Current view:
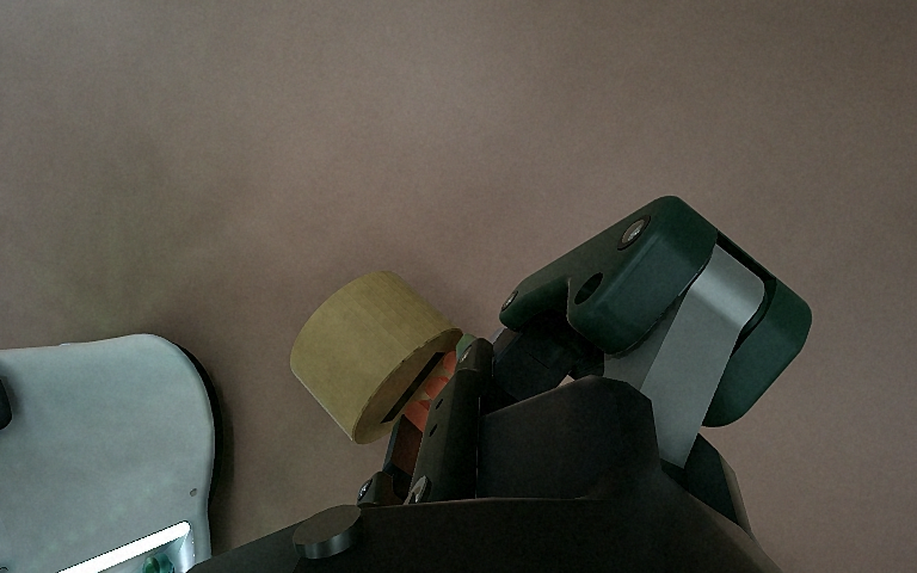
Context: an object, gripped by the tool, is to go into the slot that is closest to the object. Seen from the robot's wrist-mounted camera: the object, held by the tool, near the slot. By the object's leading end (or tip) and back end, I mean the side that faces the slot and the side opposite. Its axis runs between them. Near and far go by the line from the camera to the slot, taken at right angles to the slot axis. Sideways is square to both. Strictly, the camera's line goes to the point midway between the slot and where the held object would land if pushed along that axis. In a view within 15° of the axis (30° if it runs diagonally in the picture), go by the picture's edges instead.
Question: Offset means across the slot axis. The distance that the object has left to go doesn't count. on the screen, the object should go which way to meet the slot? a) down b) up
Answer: a
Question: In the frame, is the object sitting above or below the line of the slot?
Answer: Above
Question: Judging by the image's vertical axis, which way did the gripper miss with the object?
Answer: Up
